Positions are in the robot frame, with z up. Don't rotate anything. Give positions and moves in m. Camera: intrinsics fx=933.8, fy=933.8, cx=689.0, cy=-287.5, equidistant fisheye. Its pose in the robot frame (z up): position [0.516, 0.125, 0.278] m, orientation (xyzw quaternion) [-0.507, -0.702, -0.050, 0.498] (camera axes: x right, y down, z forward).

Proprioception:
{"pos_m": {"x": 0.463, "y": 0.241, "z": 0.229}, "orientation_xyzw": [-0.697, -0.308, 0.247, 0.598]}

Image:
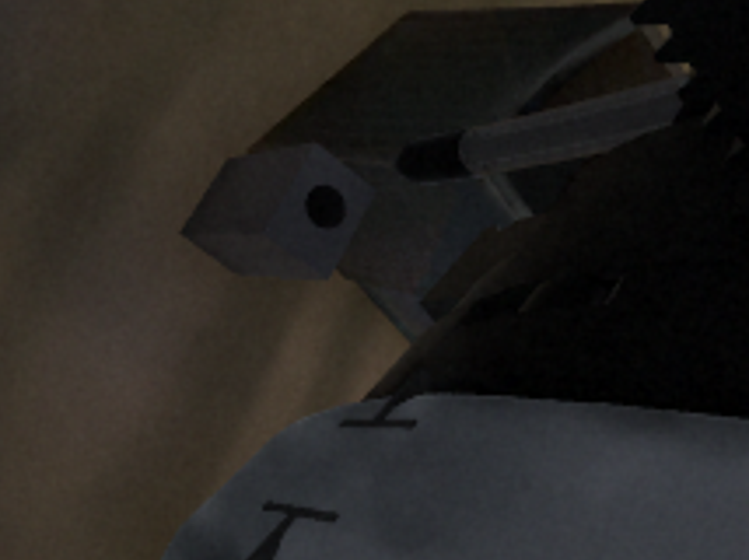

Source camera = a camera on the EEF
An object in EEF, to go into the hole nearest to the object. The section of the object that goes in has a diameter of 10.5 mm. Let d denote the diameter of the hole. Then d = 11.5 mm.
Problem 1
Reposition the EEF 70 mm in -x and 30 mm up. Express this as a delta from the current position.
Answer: {"x": -0.070, "y": 0.000, "z": 0.030}

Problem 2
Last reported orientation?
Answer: [-0.697, -0.308, 0.247, 0.598]
